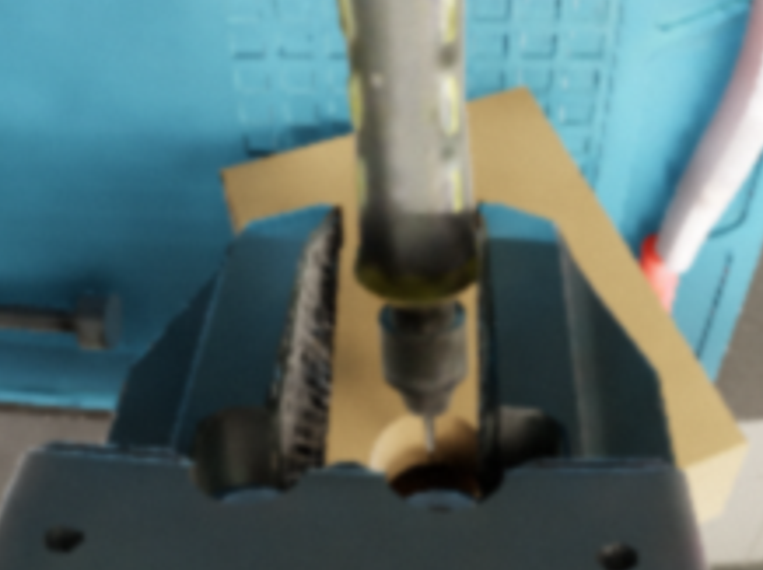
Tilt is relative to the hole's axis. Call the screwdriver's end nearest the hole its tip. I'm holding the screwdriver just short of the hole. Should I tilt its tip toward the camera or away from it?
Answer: Away from the camera.
